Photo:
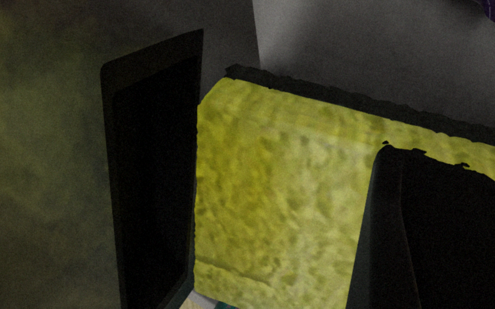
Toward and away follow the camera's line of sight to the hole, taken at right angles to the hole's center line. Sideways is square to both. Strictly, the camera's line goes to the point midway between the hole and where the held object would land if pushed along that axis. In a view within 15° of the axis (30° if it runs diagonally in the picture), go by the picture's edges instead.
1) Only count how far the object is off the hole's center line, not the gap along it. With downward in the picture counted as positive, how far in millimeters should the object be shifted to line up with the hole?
+9.9 mm
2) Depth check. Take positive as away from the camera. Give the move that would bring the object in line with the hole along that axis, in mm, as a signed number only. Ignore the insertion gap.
-8.3
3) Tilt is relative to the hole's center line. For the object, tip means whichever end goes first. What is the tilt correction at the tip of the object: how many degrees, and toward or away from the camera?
5° away from the camera
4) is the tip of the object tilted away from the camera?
no
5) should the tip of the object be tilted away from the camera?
yes
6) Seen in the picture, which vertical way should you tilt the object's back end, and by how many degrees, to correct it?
Down, 6°
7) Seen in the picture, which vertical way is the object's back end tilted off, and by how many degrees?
Up, 6°
